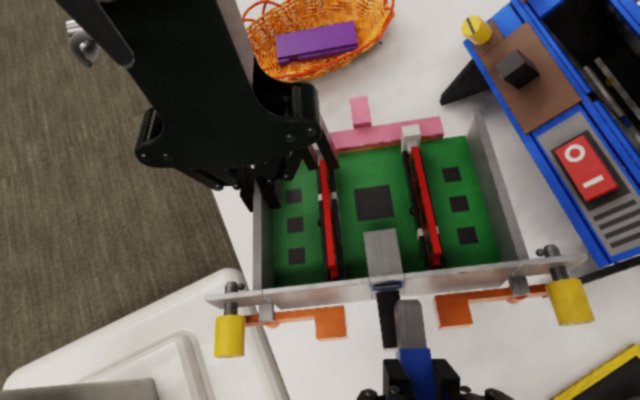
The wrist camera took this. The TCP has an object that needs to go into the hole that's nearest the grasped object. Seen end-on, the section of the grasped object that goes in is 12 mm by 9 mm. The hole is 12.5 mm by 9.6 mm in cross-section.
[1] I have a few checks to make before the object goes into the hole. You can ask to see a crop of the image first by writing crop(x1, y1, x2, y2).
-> crop(340, 260, 480, 400)
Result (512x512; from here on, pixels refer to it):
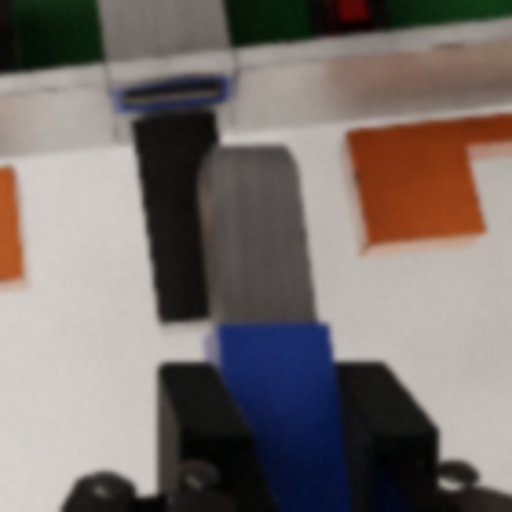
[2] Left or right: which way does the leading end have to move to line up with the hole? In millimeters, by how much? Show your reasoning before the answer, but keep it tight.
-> Leading end at (244, 150), hole at (173, 95)
Gap along the axis ≈ 8.1 mm
Pushed straight in, it lands at (234, 92)
Its miss has a component of 61.2 px right
Scale that way ≈ 7.35 px/mm
Offset = 61.2 / 7.35 = 8.3 mm
Final answer: Left, 8.3 mm
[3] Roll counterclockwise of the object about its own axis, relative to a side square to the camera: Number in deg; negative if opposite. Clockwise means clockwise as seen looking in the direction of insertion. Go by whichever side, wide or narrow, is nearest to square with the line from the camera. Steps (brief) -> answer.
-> Across its leading end, its midline runs from (203, 150) to (284, 150)
Square to the camera, that would run from (203, 153) to (285, 148)
So it's rolled about 12° clockwise
Final answer: -12
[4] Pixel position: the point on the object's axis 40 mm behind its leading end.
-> (280, 477)
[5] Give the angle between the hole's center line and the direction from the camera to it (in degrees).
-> 76°
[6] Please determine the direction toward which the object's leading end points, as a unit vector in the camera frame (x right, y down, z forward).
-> [-0.01, -0.88, 0.48]
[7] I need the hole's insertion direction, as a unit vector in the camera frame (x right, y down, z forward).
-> [-0.06, -0.89, 0.46]
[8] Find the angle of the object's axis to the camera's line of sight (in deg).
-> 76°
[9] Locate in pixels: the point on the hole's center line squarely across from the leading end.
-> (181, 154)
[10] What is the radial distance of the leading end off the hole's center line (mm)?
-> 8.6 mm
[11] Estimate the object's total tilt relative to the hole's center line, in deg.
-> 4°
